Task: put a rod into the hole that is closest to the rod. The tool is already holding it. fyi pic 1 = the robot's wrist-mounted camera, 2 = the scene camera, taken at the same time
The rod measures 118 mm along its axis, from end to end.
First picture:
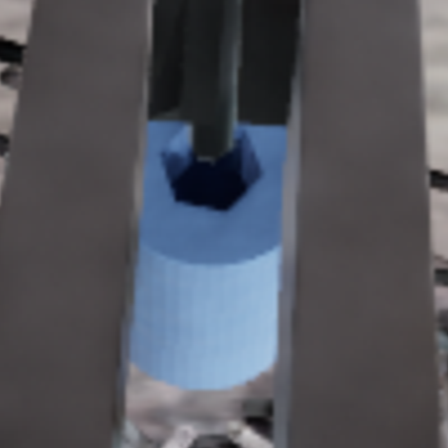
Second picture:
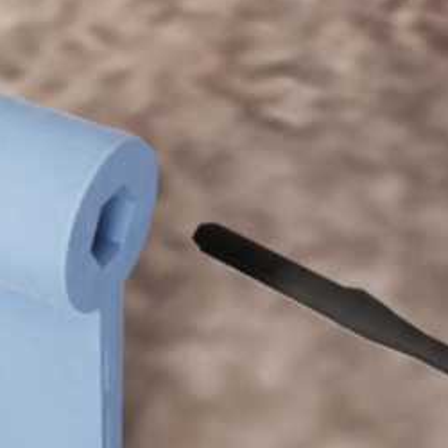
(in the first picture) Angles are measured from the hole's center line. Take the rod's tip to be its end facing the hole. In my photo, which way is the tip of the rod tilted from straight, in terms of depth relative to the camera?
Toward the camera
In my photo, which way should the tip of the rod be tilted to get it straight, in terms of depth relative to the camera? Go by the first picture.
Away from the camera
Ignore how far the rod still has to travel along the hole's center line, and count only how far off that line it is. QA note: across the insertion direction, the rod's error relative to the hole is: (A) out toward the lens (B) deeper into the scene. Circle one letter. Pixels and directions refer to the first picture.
A
